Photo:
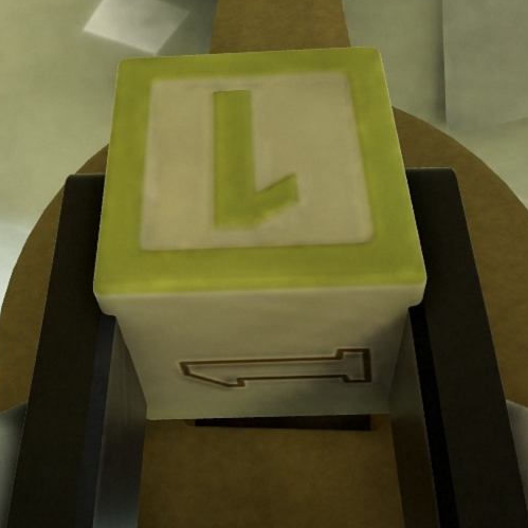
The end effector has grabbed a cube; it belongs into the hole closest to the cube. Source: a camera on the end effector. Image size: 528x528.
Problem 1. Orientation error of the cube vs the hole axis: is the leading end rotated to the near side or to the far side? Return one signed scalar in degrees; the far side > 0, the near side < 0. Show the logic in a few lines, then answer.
If it were straight, the cube would be seen about 18° from end-on
It's seen about 29° from end-on
Its rear end leans 29 - 18 = 11° to the far side, so its leading end points to the near side
Answer: -11
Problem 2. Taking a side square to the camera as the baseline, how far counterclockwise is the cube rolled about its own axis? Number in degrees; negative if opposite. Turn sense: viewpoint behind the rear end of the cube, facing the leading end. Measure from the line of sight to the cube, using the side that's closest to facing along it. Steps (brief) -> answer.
Across its leading end, its midline runs from [149, 306] to [380, 297]
Square to the camera, that would run from [149, 305] to [380, 298]
So it's rolled about 1° counterclockwise
Answer: +1
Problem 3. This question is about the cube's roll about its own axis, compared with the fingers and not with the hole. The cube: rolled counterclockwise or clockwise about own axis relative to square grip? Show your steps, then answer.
Across its leading end, its midline runs from [149, 306] to [380, 297]
Square in the fingers, that would run from [149, 303] to [380, 300]
So it's rolled about 2° counterclockwise
Answer: Counterclockwise
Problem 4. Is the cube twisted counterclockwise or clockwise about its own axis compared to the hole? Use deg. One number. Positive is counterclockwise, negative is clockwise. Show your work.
Across its leading end, its midline runs from [149, 306] to [380, 297]
Matched to the hole, that would run from [150, 300] to [381, 303]
So it's rolled about 3° counterclockwise
Answer: +3
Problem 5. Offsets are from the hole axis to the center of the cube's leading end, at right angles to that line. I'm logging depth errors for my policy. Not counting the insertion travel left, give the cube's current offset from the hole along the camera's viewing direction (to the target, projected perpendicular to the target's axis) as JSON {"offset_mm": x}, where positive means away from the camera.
{"offset_mm": -7.2}
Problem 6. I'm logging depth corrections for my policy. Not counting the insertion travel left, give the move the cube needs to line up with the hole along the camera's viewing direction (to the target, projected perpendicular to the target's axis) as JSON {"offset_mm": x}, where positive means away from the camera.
{"offset_mm": 7.2}
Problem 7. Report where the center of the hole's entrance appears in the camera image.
[281, 327]
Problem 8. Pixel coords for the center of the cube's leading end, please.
[264, 302]
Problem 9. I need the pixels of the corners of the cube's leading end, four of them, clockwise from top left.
[155, 209], [364, 201], [399, 416], [143, 423]
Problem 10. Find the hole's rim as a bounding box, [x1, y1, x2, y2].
[183, 237, 383, 431]
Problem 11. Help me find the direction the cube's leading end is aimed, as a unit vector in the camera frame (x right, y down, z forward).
[0.07, 0.67, 0.74]
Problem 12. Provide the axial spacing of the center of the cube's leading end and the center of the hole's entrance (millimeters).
34.9 mm
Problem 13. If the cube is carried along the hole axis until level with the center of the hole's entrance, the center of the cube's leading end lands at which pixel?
[267, 370]
